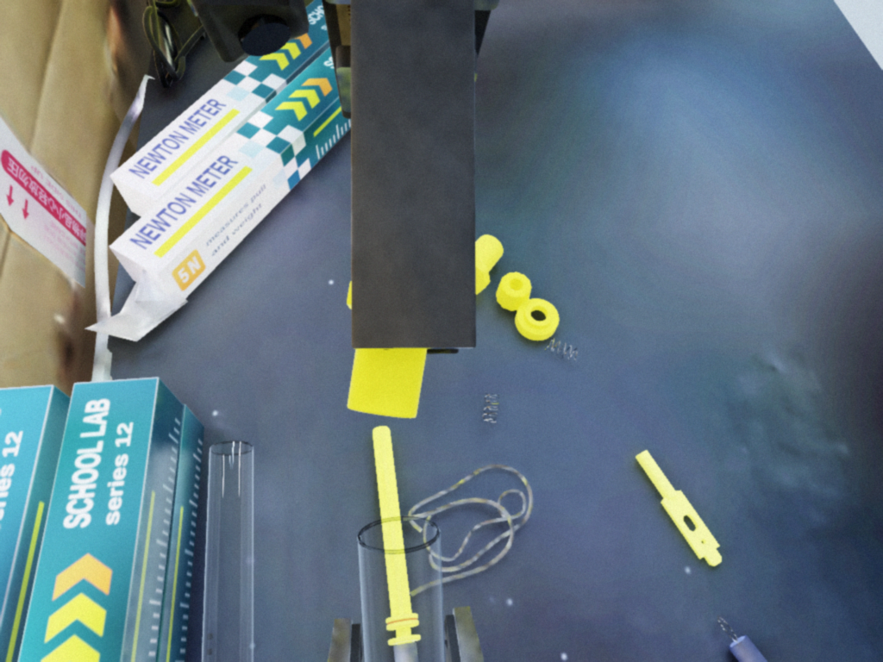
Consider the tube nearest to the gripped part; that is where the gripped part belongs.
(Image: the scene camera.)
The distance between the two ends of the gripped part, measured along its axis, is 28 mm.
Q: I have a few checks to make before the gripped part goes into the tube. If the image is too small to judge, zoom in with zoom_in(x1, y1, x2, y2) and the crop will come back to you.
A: zoom_in(210, 340, 530, 660)
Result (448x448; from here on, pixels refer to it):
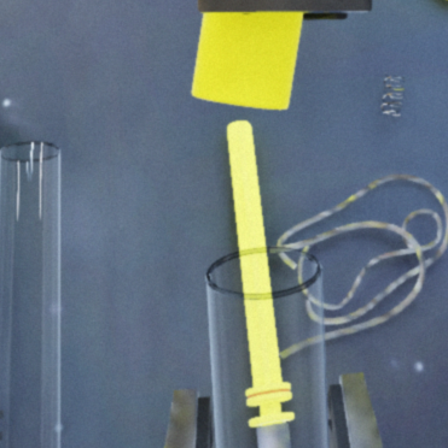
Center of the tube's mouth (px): (263, 269)

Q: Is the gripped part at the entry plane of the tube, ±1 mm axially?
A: No
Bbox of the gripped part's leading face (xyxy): [190, 95, 287, 110]
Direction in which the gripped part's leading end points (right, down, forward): [-0.15, 0.99, -0.09]

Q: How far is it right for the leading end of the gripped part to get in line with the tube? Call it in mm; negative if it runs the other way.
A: 3

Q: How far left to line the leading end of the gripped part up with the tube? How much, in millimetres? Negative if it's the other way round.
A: -3

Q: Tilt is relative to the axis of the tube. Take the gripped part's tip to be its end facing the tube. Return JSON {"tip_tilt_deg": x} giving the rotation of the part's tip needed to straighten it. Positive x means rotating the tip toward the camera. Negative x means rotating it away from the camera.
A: {"tip_tilt_deg": -9}
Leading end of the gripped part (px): (239, 102)

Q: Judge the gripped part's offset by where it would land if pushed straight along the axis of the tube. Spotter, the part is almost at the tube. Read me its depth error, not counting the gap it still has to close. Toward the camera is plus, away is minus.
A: -4 mm
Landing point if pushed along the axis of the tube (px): (248, 261)
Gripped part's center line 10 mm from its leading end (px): (249, 42)

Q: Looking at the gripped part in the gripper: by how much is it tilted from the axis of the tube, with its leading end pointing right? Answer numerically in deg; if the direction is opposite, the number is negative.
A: -12

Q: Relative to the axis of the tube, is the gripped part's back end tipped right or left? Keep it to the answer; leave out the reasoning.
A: Right
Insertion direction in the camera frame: [0.04, 1.00, 0.08]
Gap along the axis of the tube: 27 mm
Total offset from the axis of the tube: 5 mm
